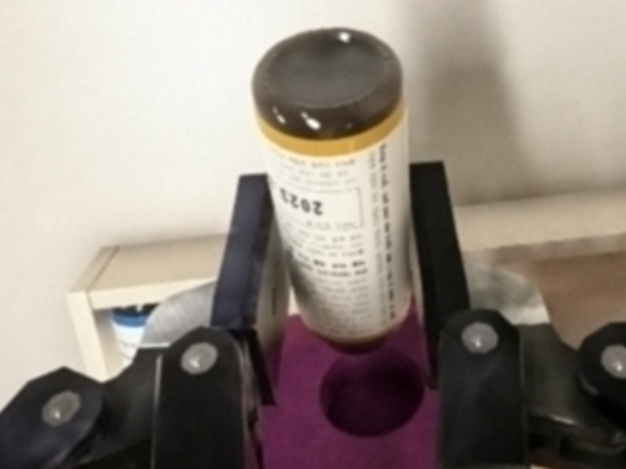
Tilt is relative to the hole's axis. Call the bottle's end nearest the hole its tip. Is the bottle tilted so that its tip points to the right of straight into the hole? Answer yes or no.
no
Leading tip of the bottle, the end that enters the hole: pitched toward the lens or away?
Away
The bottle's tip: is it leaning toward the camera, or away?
away
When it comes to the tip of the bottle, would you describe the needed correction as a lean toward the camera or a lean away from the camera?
Toward
